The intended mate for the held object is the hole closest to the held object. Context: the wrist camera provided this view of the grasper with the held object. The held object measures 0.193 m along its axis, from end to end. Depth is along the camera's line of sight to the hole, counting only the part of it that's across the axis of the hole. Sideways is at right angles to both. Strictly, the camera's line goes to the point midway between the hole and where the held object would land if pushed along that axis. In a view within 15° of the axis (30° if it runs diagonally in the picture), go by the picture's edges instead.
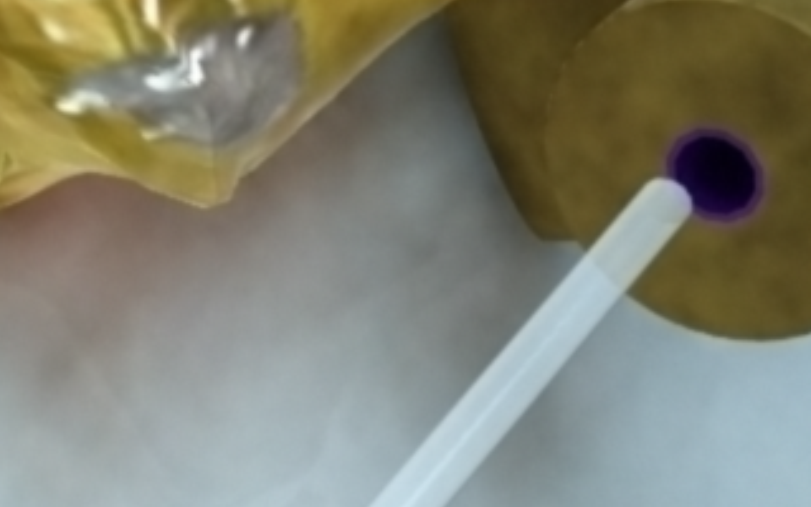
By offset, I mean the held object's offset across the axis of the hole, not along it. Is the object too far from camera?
Yes
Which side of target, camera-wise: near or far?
Far.
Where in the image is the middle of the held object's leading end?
(666, 201)
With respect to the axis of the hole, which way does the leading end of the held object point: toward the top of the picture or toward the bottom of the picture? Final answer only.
up
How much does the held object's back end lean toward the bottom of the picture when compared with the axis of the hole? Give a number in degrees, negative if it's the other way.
5.6
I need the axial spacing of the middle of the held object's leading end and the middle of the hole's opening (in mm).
6.1 mm
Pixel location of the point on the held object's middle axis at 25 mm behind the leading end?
(561, 325)
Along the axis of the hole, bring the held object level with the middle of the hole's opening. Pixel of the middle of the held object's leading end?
(694, 176)
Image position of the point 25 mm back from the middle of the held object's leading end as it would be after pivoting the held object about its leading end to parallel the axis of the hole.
(545, 309)
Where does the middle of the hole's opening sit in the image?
(714, 175)
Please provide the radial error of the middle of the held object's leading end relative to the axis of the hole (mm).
2.5 mm
